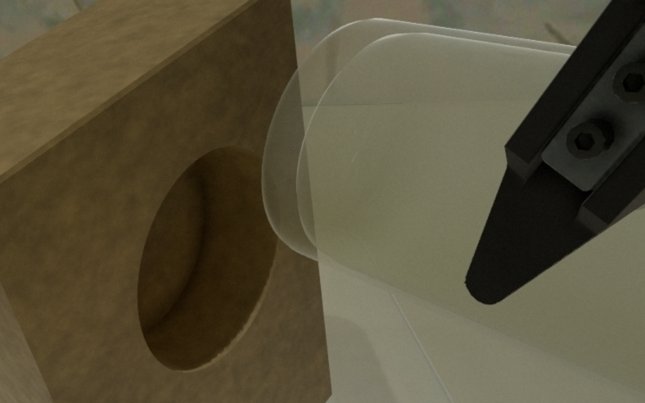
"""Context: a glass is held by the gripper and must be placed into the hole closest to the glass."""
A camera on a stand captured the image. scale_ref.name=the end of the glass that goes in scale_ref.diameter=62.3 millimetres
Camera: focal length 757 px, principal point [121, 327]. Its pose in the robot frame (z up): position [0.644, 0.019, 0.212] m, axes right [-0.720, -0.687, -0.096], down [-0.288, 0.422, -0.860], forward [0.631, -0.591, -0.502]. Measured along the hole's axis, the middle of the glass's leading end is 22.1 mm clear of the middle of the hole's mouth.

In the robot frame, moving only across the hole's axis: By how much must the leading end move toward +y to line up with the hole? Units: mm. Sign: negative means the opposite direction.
25.7
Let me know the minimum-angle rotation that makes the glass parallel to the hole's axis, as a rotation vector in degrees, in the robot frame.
[0, 3, 9]
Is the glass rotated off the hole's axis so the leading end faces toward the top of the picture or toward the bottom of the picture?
Up
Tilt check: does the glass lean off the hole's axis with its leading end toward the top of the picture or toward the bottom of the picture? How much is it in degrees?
Up, 7 degrees
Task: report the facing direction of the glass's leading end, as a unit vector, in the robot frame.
[0.99, -0.16, 0.06]
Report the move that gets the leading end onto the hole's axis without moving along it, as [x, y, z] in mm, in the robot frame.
[0.0, 25.7, -31.7]
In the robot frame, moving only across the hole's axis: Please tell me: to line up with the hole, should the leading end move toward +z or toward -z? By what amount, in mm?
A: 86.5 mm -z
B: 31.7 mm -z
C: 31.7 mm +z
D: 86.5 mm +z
B
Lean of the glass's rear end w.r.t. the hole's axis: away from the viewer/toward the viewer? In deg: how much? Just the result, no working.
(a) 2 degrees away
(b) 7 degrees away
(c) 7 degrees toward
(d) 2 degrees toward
c
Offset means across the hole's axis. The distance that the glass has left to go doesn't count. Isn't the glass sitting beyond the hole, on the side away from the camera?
Yes
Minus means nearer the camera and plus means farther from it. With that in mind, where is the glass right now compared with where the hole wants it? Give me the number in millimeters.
+9.5 mm
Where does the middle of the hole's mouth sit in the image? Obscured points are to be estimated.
[215, 263]
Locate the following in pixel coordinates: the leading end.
[335, 140]
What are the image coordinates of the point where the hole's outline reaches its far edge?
[274, 268]
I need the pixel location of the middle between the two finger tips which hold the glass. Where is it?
[550, 253]
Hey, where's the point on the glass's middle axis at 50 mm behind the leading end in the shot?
[514, 192]
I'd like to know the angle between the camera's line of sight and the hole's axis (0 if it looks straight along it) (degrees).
56 degrees
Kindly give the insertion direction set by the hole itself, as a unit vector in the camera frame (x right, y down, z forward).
[-0.72, -0.29, 0.63]
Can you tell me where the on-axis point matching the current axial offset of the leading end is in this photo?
[280, 282]
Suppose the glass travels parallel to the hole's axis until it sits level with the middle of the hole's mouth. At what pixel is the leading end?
[266, 130]
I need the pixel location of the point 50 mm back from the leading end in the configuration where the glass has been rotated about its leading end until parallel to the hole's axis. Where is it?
[533, 169]
